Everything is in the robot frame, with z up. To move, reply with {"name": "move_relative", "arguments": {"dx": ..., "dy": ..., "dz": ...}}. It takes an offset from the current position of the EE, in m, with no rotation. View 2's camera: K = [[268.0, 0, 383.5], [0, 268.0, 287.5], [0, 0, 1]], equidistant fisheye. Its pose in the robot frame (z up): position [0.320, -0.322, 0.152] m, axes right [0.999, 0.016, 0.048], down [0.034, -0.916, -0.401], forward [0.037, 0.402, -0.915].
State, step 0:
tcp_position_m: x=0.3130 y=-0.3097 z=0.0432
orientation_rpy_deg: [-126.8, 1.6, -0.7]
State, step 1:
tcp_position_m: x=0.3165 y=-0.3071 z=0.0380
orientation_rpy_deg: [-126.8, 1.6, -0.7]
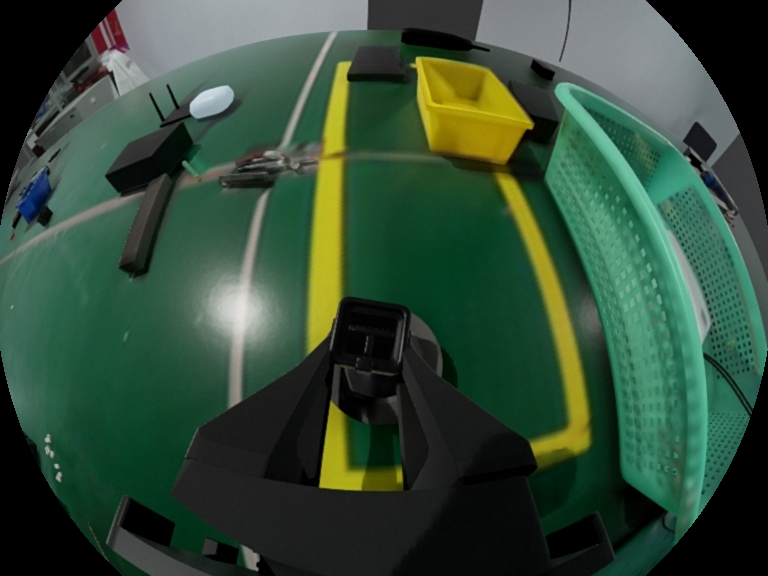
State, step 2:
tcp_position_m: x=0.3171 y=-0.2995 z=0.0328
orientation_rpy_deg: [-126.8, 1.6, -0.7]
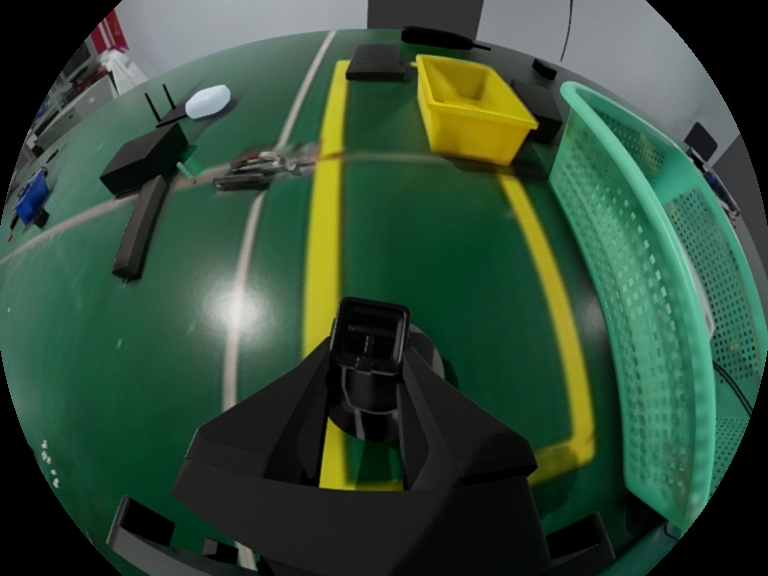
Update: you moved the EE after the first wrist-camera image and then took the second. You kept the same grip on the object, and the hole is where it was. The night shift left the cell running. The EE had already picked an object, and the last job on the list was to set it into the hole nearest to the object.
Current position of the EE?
x=0.3171 y=-0.2995 z=0.0328

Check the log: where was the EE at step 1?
x=0.3165 y=-0.3071 z=0.0380

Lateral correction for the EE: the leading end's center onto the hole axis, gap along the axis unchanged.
{"name": "move_relative", "arguments": {"dx": 0.0048, "dy": -0.0154, "dz": 0.0000}}

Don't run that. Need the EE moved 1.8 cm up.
{"name": "move_relative", "arguments": {"dx": 0.0000, "dy": 0.0000, "dz": 0.0180}}
